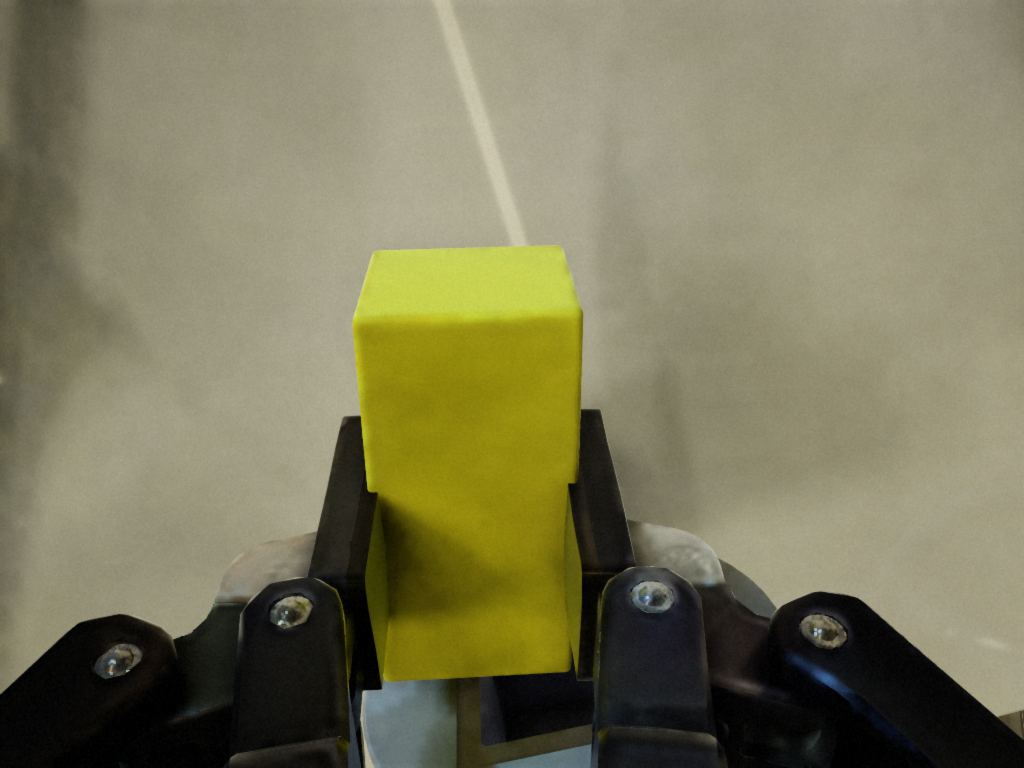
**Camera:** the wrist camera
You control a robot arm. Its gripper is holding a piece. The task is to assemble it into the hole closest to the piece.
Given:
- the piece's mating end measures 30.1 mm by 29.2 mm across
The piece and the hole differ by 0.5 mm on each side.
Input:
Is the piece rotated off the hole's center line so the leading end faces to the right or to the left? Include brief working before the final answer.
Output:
Leading end at (477, 618)
50 mm back along its center line: (467, 346)
If it were straight, that would be at (404, 349)
The difference has a component of 61.8 px to the right
At about 6.87 px/mm, that's 61.8 / 6.87 = 9.0 mm
Its back end leans asin(9.0 / 50) = 10° that way, so its leading end points to the left
Answer: Left
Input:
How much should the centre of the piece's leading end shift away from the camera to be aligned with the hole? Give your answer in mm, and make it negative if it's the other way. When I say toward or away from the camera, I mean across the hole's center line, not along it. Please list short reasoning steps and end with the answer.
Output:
Leading end at (477, 618), hole at (570, 657)
Gap along the axis ≈ 5.5 mm
Pushed straight in, it lands at (483, 643)
Its miss has a component of 35.3 px further from the camera
Scale that way ≈ 4.0 px/mm
Offset = 35.3 / 4.0 = 8.8 mm
Answer: -8.8
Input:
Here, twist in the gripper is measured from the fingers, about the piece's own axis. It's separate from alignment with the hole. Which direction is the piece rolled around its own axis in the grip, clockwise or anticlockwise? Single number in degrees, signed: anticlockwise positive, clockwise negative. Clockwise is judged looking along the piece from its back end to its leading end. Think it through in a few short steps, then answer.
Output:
Across its leading end, its midline runs from (388, 622) to (564, 613)
Square in the fingers, that would run from (388, 621) to (564, 614)
So it's rolled about 1° anticlockwise
Answer: 1
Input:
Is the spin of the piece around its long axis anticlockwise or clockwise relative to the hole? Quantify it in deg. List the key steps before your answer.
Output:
Across its leading end, its midline runs from (388, 622) to (564, 613)
Matched to the hole, that would run from (388, 623) to (564, 612)
So it's rolled about 1° clockwise
Answer: Clockwise, 1°
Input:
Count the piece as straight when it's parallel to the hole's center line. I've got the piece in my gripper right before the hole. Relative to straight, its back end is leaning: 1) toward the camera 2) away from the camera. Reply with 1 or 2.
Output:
1
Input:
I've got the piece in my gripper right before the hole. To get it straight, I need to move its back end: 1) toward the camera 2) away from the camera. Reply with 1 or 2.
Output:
2
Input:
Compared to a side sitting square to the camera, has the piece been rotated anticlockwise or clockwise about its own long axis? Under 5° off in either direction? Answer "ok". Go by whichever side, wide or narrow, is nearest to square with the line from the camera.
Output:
ok
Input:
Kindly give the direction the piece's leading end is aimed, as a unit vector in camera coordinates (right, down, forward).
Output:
[0.01, 0.90, 0.43]
